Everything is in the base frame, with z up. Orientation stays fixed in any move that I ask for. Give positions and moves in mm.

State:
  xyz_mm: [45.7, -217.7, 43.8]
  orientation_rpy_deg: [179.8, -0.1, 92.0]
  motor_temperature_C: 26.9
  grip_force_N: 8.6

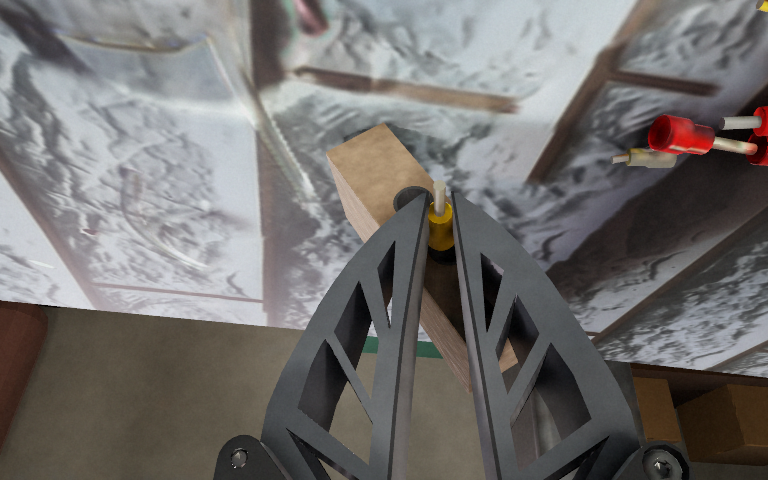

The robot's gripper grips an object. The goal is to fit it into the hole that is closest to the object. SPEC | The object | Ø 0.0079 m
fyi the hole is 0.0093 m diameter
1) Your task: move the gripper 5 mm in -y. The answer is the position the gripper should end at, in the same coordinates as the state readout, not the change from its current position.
[45.7, -222.7, 43.8]
